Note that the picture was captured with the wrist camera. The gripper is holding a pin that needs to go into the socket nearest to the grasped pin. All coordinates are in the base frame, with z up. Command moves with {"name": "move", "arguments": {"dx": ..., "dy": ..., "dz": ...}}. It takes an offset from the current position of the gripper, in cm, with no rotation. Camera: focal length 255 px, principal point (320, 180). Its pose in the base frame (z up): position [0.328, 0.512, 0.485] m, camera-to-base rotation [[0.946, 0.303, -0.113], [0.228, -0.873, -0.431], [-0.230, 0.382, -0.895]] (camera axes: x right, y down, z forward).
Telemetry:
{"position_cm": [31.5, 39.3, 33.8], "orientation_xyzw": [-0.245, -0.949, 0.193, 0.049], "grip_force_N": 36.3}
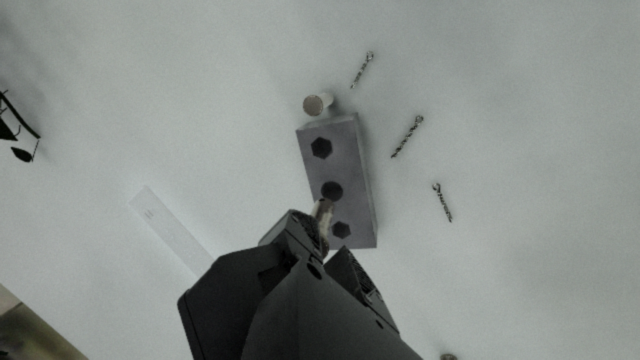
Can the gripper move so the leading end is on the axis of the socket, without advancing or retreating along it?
{"name": "move", "arguments": {"dx": 0.0, "dy": -0.2, "dz": 0.0}}
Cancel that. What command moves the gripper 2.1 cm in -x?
{"name": "move", "arguments": {"dx": -2.1, "dy": 0.0, "dz": 0.0}}
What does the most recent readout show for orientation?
[-0.245, -0.949, 0.193, 0.049]
